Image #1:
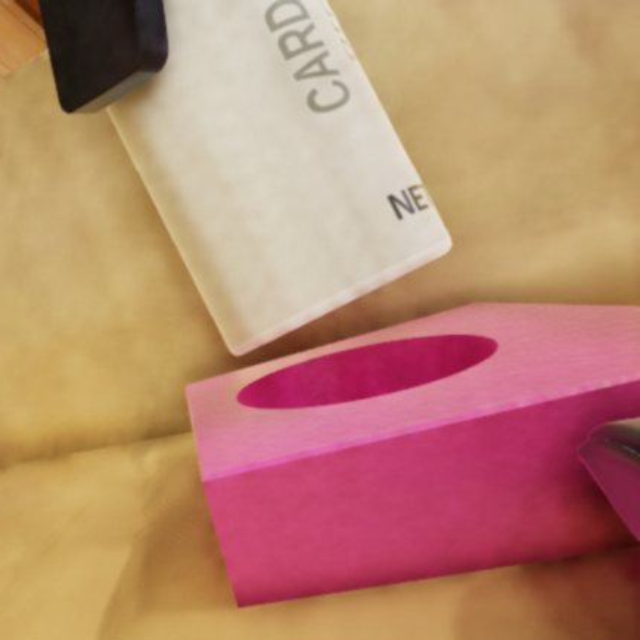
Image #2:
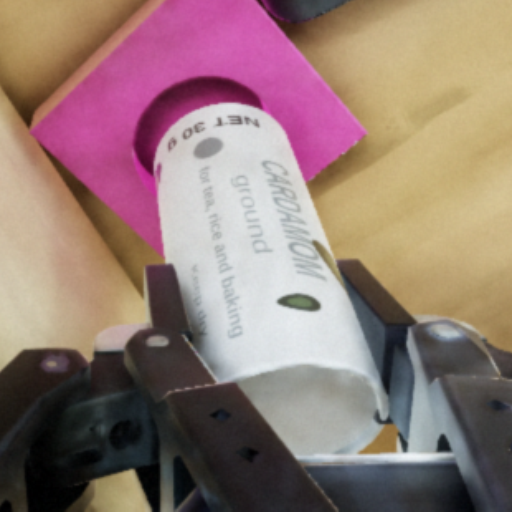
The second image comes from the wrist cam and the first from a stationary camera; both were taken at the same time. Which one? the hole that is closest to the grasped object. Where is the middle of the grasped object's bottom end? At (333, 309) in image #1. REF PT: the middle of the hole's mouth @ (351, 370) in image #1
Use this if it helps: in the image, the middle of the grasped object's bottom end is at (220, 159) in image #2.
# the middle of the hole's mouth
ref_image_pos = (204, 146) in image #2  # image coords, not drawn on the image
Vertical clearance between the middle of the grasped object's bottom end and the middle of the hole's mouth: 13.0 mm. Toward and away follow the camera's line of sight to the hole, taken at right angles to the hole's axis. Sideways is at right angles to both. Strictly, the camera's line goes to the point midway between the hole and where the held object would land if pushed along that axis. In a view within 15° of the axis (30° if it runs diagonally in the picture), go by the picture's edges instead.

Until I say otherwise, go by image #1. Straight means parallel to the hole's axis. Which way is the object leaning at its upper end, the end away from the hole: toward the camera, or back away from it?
Back away from it
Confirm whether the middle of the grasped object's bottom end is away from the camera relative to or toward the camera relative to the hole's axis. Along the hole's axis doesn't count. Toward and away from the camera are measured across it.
toward
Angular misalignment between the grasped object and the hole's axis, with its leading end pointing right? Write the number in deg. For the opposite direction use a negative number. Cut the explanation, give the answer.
13
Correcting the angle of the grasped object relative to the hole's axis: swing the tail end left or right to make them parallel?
right
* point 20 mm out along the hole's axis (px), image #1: (329, 270)
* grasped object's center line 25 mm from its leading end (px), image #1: (272, 192)
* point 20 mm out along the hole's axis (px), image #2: (213, 171)
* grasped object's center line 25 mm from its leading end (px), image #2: (234, 214)
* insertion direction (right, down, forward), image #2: [-0.01, -0.44, 0.90]
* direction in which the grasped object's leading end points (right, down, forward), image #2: [-0.03, -0.64, 0.76]
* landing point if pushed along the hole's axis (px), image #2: (214, 144)
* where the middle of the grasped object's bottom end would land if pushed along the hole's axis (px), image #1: (347, 374)
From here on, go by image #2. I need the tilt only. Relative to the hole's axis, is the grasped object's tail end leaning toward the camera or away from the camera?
away
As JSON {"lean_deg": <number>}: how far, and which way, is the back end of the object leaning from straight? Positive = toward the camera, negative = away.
{"lean_deg": -14}
